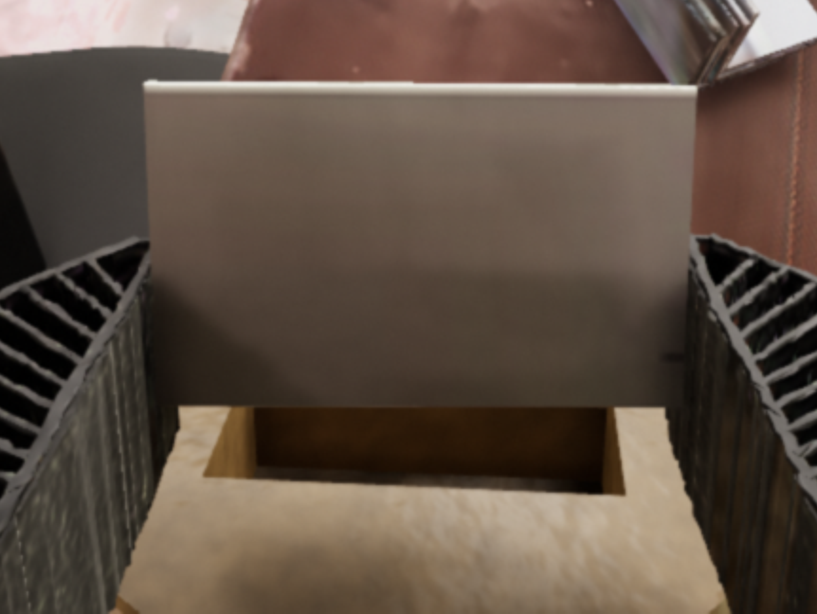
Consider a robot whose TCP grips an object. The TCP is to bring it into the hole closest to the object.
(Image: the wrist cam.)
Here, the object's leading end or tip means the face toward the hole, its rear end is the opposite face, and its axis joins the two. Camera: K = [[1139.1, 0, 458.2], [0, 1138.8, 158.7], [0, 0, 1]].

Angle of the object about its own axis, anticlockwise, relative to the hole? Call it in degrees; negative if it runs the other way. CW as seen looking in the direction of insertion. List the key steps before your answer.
Across its leading end, its midline runs from (185, 360) to (657, 362)
Matched to the hole, that would run from (189, 355) to (659, 367)
So it's rolled about 4° anticlockwise
=> 4
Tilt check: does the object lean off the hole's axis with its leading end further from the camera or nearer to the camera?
Nearer
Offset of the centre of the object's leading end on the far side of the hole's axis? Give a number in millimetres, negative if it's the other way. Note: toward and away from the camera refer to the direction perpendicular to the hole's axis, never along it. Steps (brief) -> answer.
Leading end at (422, 361), hole at (421, 422)
Gap along the axis ≈ 27.9 mm
Pushed straight in, it lands at (421, 545)
Its miss has a component of 122.7 px nearer to the camera
Scale that way ≈ 4.4 px/mm
Offset = 122.7 / 4.4 = 27.9 mm
=> -27.9
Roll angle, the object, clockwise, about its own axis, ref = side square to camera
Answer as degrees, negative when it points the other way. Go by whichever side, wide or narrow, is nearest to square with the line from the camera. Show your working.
Across its leading end, its midline runs from (185, 360) to (657, 362)
Square to the camera, that would run from (184, 361) to (656, 360)
So it's rolled about 1° clockwise
=> 1
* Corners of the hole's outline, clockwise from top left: (250, 360), (609, 374), (626, 496), (201, 477)
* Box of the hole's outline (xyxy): [201, 360, 626, 496]
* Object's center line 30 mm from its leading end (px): (423, 118)
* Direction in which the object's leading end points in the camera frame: [-0.01, 0.98, 0.18]
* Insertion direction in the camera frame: [-0.02, 0.93, 0.37]
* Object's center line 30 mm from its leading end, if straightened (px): (423, 130)
